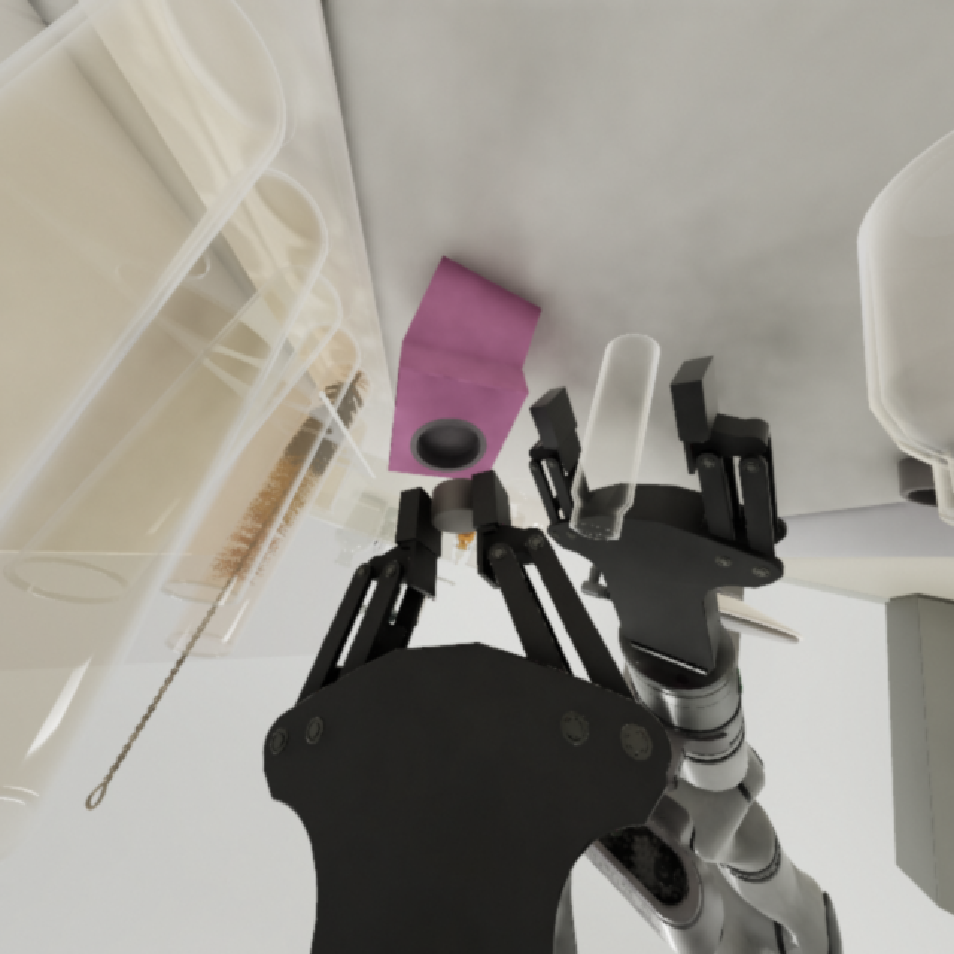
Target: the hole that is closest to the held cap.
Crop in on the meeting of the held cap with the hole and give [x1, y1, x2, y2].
[380, 400, 550, 570]
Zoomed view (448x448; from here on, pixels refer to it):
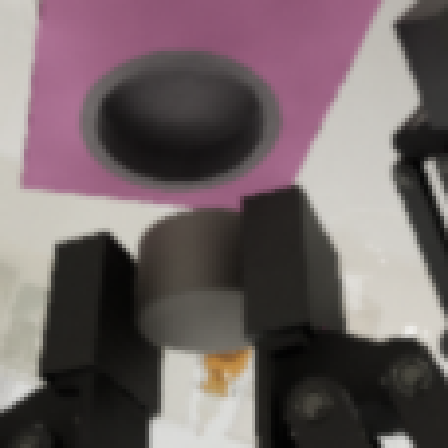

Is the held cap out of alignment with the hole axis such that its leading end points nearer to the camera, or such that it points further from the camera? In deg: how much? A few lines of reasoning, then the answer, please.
Leading end at (209, 245)
10 mm back along its center line: (210, 309)
If it were straight, that would be at (212, 306)
The difference has a component of 3.1 px further from the camera
At about 3.94 px/mm, that's 3.1 / 3.94 = 0.8 mm
Its tail end leans asin(0.8 / 10) = 5° that way, so its leading end points nearer to the camera
Answer: Nearer, 5 deg

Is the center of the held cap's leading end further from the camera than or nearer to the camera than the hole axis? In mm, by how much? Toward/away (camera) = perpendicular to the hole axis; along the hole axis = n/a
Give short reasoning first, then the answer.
Leading end at (209, 245), hole at (181, 127)
Gap along the axis ≈ 19.9 mm
Pushed straight in, it lands at (205, 141)
Its miss has a component of 15.2 px further from the camera
Scale that way ≈ 4.48 px/mm
Offset = 15.2 / 4.48 = 3.4 mm
Answer: Further, 3.4 mm

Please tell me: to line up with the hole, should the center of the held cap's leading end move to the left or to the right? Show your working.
Leading end at (209, 245), hole at (181, 127)
Gap along the axis ≈ 19.9 mm
Pushed straight in, it lands at (205, 141)
Its miss has a component of 23.6 px to the right
Scale that way ≈ 6.51 px/mm
Offset = 23.6 / 6.51 = 3.6 mm
Answer: Left

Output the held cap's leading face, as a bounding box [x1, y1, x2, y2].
[137, 205, 281, 280]

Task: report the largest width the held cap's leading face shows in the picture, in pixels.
143 px

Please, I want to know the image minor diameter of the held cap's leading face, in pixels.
75 px

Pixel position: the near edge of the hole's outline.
(178, 62)

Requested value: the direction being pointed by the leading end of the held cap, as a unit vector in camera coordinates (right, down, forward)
[-0.04, -0.83, 0.56]

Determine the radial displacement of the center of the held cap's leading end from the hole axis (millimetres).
5.0 mm
